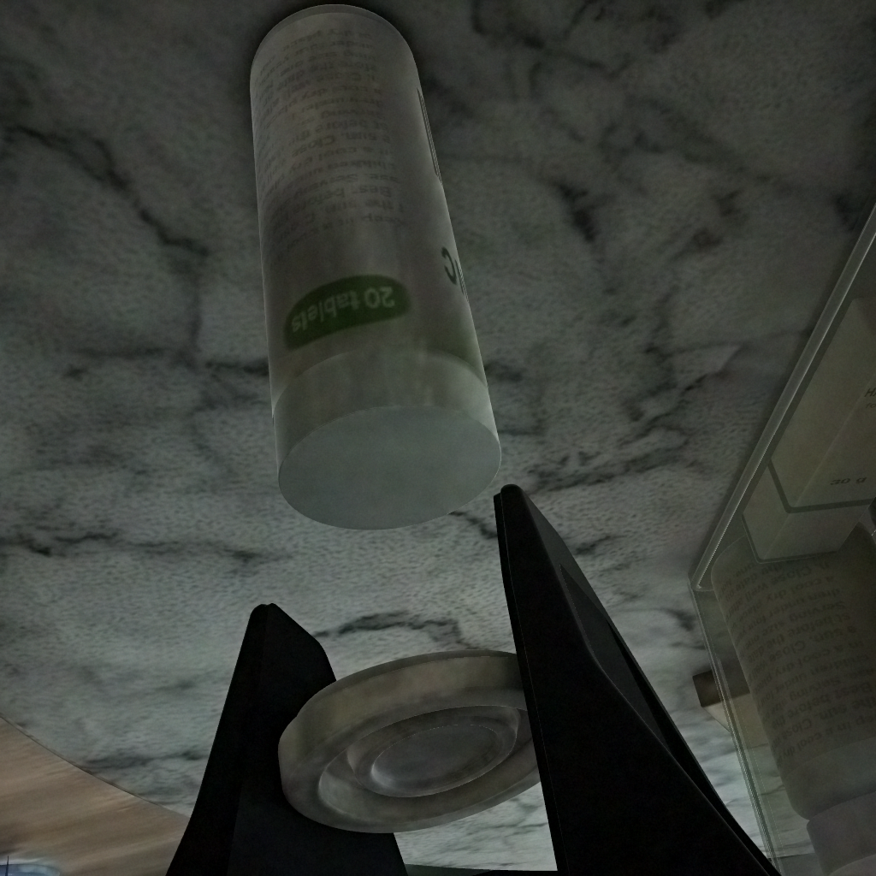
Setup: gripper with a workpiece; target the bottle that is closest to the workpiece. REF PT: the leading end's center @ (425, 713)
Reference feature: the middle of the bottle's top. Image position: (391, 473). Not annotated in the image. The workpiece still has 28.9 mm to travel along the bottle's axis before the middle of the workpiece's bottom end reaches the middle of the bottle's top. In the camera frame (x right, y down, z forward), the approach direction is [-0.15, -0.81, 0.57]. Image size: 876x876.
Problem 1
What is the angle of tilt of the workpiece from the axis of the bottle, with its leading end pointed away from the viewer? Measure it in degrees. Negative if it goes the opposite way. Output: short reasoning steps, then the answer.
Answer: Leading end at (425, 713)
10 mm back along its center line: (438, 799)
If it were straight, that would be at (438, 801)
The difference has a component of 2.4 px toward the viewer
At about 2.71 px/mm, that's 2.4 / 2.71 = 0.9 mm
Its back end leans asin(0.9 / 10) = 5° that way, so its leading end points away from the viewer
So: 5
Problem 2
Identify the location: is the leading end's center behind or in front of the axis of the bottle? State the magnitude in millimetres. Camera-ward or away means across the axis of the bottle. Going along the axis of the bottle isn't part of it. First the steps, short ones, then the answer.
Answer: Leading end at (425, 713), bottle at (391, 473)
Gap along the axis ≈ 28.9 mm
Pushed straight on, it lands at (394, 499)
Its miss has a component of 25.5 px away from the viewer
Scale that way ≈ 4.26 px/mm
Offset = 25.5 / 4.26 = 6.0 mm
So: behind, 6.0 mm
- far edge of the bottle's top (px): (399, 530)
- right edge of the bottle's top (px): (503, 457)
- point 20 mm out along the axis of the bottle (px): (412, 619)
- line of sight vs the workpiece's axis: 64°
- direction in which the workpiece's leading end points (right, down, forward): [-0.15, -0.75, 0.64]
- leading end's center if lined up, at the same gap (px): (423, 693)
